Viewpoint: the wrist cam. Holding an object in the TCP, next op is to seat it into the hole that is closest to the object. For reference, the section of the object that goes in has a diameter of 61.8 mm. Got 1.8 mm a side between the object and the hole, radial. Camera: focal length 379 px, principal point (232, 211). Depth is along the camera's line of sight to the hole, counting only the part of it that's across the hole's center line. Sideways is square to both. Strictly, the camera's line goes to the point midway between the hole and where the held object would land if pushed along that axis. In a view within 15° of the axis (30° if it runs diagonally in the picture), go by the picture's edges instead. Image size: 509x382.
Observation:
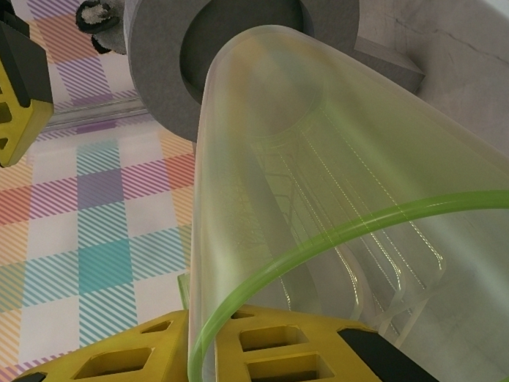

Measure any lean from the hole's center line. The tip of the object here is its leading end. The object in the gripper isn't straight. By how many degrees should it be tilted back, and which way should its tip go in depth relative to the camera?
14°, tip toward the camera
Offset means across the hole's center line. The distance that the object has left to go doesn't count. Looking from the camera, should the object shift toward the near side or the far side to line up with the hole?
Near side
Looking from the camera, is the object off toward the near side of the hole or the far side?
Far side
